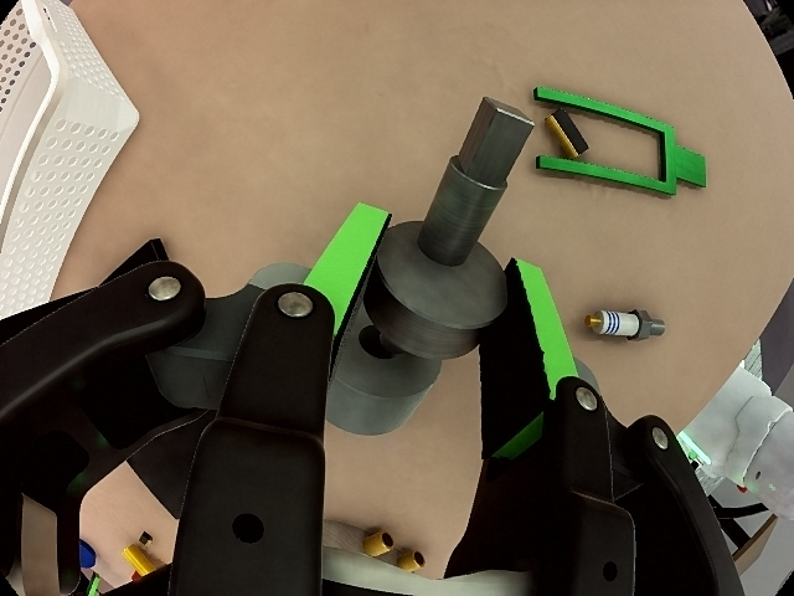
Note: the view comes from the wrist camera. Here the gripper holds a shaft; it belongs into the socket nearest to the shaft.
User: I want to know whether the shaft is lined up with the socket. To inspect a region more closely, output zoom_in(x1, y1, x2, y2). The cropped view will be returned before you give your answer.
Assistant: zoom_in(320, 230, 480, 390)
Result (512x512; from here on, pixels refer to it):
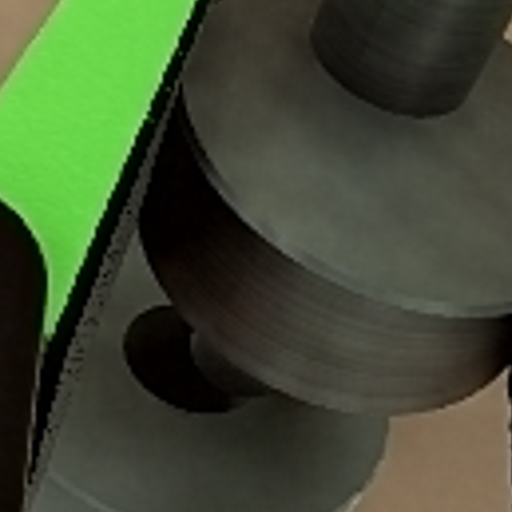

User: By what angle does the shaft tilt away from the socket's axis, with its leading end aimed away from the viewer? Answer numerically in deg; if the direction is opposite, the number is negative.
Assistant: 10

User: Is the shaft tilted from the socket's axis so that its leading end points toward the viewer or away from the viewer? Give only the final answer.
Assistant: away
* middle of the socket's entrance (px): [193, 356]
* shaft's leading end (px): [241, 353]
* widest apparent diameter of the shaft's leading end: 108 px
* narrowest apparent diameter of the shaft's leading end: 87 px
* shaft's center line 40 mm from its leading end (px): [371, 96]
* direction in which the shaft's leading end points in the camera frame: [-0.27, 0.63, 0.73]
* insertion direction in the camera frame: [-0.32, 0.73, 0.60]
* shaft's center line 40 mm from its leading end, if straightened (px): [383, 55]
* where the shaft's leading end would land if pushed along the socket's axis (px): [234, 368]
